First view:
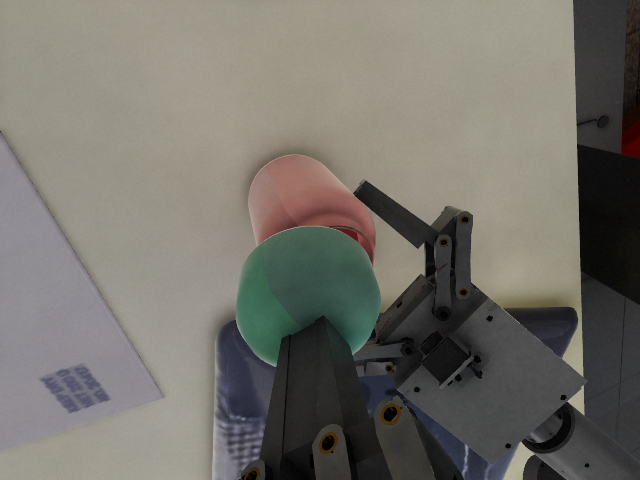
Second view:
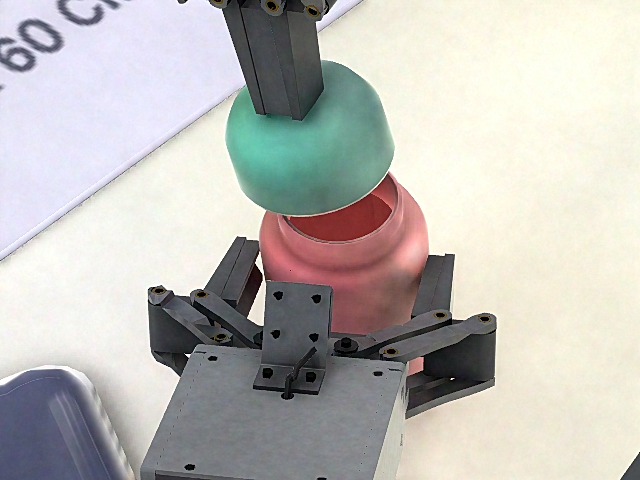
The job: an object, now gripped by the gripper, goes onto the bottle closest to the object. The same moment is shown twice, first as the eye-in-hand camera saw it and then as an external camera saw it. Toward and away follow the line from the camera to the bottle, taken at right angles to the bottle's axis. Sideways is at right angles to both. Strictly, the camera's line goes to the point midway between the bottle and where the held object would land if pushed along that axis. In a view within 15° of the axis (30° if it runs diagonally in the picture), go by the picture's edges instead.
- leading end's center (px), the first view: (305, 281)
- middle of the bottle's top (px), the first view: (330, 267)
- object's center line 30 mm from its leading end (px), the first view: (310, 320)
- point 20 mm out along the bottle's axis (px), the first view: (340, 285)
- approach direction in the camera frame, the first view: [-0.24, -0.43, 0.87]
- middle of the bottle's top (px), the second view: (338, 198)
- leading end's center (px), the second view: (316, 160)
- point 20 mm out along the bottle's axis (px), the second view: (335, 168)
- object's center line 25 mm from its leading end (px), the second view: (302, 121)
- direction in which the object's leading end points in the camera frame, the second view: [0.23, 0.67, 0.70]
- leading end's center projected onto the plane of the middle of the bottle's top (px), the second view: (317, 176)
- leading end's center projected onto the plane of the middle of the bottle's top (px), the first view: (302, 271)

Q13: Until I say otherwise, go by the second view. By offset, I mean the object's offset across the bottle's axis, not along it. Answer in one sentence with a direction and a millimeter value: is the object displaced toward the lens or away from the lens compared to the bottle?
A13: It is displaced 14.7 mm away from the lens.

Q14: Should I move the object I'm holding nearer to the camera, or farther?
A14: I should move it nearer.

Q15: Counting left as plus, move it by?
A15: -8.1 mm

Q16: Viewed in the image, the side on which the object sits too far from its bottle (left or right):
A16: Left

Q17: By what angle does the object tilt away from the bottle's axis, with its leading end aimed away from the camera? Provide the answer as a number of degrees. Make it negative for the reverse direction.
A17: -5

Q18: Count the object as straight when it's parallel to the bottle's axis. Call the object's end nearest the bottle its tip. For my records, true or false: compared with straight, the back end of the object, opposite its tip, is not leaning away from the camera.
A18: False

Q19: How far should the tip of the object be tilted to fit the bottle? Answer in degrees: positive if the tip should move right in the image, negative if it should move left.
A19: -8°

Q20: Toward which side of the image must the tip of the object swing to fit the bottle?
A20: Left
